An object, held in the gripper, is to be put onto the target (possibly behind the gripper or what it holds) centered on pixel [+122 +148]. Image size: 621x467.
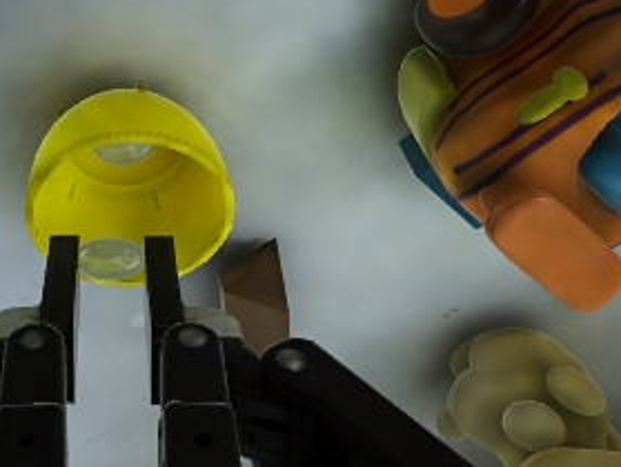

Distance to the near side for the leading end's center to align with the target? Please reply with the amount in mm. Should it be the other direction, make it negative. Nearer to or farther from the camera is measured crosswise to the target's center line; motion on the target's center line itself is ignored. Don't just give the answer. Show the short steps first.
Leading end at (109, 248), target at (122, 148)
Gap along the axis ≈ 42.0 mm
Pushed straight on, it lands at (106, 144)
Its miss has a component of 5.1 px to the near side
Scale that way ≈ 2.6 px/mm
Offset = 5.1 / 2.6 = 2.0 mm
Answer: -2.0
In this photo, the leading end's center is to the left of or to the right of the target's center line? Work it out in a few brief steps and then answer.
Leading end at (109, 248), target at (122, 148)
Gap along the axis ≈ 42.0 mm
Pushed straight on, it lands at (106, 144)
Its miss has a component of 16.2 px left
Scale that way ≈ 3.36 px/mm
Offset = 16.2 / 3.36 = 4.8 mm
Answer: left
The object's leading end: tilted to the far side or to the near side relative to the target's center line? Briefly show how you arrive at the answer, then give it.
If it were straight, the object would be seen about 47° from end-on
It's seen about 71° from end-on
Its back end leans 71 - 47 = 24° to the far side, so its leading end points to the near side
Answer: near side
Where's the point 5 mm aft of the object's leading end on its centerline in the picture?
(109, 267)
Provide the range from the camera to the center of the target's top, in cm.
24.0 cm
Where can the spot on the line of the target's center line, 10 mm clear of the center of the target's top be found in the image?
(124, 170)
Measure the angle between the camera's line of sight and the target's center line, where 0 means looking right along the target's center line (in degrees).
40°
